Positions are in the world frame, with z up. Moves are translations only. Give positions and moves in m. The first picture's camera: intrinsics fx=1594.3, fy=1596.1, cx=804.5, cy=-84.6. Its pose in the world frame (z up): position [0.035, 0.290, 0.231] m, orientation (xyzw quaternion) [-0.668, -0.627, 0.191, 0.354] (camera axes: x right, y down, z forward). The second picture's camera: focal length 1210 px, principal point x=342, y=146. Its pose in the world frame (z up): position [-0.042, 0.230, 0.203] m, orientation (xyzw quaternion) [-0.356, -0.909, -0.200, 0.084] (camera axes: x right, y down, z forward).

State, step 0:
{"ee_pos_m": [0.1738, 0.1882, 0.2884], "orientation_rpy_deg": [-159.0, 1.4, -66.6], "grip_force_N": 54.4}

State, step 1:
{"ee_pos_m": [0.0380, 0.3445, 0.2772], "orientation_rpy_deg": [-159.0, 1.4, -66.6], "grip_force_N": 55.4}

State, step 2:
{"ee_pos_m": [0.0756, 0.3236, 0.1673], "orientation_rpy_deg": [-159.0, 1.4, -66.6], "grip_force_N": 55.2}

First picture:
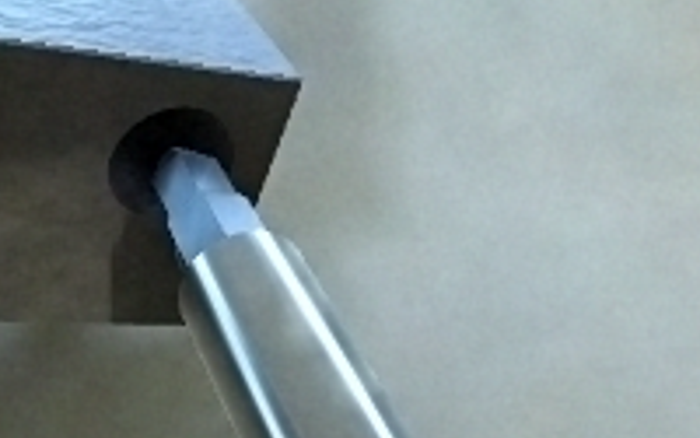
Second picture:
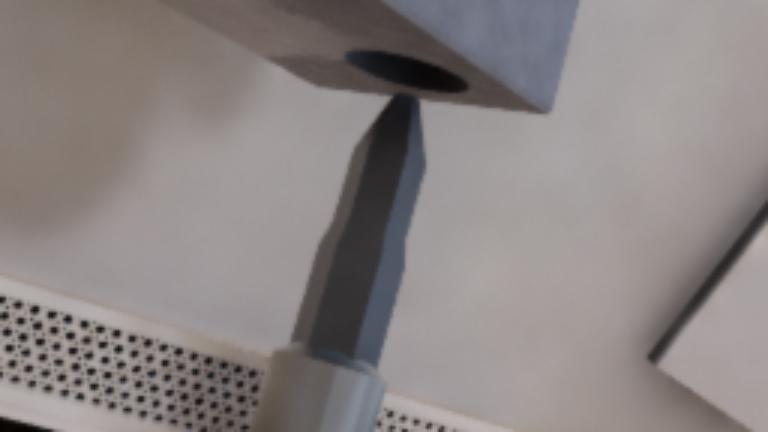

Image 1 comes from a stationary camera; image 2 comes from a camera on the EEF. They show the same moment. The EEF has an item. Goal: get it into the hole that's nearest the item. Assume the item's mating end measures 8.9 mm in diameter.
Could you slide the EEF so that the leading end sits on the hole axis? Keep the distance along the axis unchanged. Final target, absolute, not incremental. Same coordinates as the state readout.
[0.0761, 0.3241, 0.1655]

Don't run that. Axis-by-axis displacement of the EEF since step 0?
[-0.0982, 0.1354, -0.1211]

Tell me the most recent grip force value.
55.2 N

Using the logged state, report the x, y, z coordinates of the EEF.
[0.0756, 0.3236, 0.1673]
